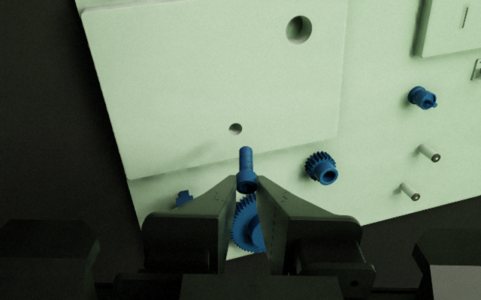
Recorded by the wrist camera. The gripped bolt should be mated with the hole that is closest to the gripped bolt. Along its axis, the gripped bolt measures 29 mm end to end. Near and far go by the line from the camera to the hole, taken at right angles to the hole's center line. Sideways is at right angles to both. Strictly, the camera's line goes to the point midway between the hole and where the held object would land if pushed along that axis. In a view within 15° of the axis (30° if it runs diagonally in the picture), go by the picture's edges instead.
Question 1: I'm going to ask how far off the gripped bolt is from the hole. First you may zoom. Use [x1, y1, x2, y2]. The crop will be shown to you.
[200, 110, 300, 210]
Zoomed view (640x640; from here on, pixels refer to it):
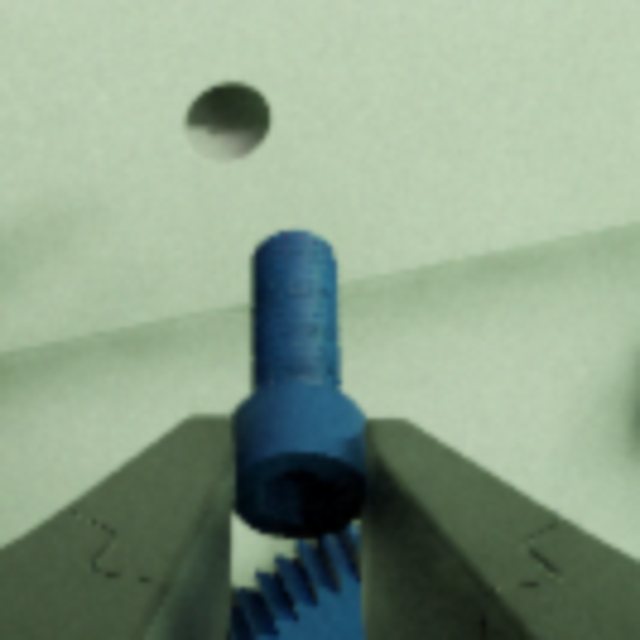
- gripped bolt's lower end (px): (294, 259)
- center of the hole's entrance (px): (227, 123)
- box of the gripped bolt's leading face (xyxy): [251, 229, 337, 289]
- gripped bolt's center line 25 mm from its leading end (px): (299, 465)
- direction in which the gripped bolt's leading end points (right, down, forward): [-0.01, -0.72, 0.69]
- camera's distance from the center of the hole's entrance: 24.3 cm
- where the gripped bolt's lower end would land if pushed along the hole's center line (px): (232, 146)
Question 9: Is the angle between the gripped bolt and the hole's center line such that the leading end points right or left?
right
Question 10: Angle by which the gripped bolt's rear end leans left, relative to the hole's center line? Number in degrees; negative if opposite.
19
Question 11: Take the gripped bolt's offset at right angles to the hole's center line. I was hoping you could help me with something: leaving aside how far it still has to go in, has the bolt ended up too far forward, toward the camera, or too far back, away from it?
back
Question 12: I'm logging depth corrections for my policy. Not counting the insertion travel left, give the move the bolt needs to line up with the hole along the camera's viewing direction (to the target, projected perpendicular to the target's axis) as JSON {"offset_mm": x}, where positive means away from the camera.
{"offset_mm": -3}
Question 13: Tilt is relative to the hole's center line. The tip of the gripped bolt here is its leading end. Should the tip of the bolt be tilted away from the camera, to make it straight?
Yes
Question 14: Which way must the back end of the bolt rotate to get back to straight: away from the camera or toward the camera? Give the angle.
Toward the camera, 9°
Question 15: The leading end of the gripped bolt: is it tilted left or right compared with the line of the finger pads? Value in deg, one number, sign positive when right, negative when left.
-1
